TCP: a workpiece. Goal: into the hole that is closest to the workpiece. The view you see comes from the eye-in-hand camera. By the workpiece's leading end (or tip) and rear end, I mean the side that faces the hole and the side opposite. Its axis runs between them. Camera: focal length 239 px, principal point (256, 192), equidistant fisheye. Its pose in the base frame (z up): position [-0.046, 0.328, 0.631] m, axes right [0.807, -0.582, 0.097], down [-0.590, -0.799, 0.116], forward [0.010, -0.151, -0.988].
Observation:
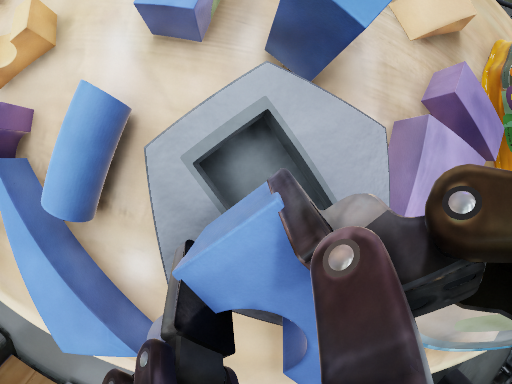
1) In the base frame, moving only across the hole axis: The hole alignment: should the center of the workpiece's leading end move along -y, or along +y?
+y
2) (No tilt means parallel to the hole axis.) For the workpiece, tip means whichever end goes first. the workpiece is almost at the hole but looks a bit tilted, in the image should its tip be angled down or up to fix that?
its tip should be angled down.
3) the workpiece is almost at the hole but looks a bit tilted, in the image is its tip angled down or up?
its tip is angled up.
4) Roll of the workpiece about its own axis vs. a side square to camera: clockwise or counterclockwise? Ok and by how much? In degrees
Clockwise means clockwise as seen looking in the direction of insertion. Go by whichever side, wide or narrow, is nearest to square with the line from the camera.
Counterclockwise, 28°
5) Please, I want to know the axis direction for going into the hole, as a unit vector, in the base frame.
[0.00, 0.00, -1.00]
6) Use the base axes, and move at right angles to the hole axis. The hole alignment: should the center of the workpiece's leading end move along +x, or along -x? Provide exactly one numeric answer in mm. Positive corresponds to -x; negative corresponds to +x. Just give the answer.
-11.8
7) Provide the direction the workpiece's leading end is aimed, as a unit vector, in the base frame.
[0.21, -0.01, -0.98]
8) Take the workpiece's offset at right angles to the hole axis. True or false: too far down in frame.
True
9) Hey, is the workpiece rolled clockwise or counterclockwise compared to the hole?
Counterclockwise
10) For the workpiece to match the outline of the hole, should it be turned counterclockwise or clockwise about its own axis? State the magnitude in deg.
Clockwise, 2°
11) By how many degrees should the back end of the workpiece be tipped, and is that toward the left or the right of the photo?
10°, toward the right.
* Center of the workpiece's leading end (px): (292, 267)
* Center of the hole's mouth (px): (282, 207)
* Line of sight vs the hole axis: 16°
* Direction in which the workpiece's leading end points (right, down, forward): [0.08, -0.23, 0.97]
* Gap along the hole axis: 5.4 mm
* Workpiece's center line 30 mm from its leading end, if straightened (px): (313, 303)
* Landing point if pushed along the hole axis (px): (289, 262)
